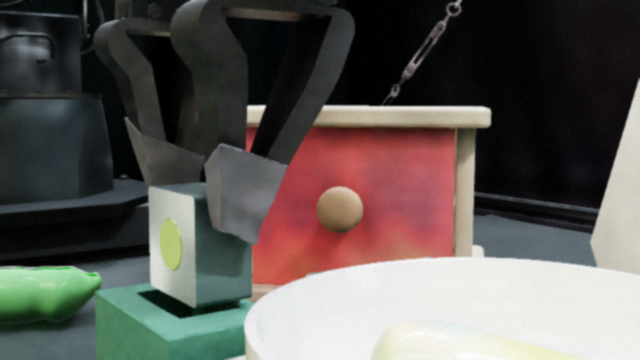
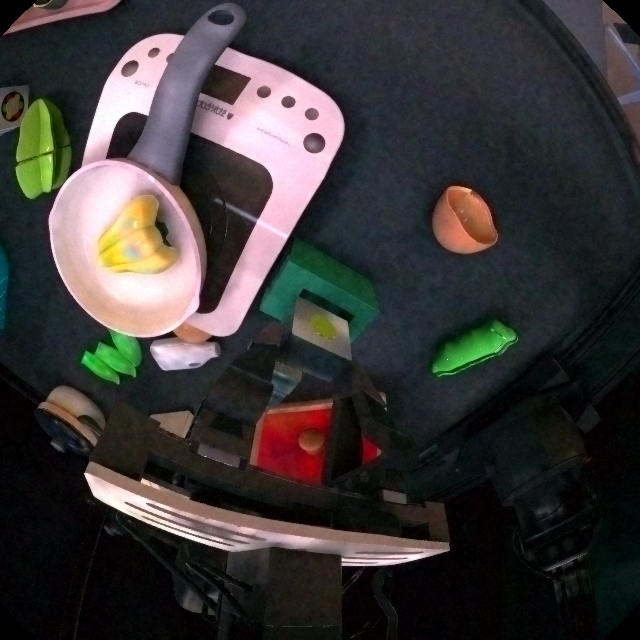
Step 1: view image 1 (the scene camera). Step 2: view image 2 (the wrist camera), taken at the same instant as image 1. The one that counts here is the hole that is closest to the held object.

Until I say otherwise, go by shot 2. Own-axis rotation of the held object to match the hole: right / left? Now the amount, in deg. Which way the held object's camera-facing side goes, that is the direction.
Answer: 1° right
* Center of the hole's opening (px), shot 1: [186, 299]
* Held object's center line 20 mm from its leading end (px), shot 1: [198, 236]
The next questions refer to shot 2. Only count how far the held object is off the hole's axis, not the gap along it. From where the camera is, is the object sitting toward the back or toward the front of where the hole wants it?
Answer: back
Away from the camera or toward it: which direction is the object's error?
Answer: Away from the camera.
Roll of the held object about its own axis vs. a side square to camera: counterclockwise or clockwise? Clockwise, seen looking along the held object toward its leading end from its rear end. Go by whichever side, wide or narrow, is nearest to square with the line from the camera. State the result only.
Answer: Clockwise
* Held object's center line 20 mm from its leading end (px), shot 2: [313, 340]
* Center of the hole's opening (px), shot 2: [320, 314]
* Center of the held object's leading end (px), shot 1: [199, 292]
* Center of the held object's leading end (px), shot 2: [314, 320]
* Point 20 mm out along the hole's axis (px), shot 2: [320, 334]
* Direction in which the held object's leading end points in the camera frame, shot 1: [0.00, 0.99, 0.11]
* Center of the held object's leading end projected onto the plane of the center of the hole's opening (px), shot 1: [199, 299]
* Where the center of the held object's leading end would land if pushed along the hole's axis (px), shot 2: [314, 317]
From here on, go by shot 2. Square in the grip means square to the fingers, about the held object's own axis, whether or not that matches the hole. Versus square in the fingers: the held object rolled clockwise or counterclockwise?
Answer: Counterclockwise
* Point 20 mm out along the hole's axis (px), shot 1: [185, 244]
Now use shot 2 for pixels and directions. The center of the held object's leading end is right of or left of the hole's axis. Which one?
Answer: Left
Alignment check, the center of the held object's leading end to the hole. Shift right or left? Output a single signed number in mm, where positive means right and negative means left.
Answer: 4.0
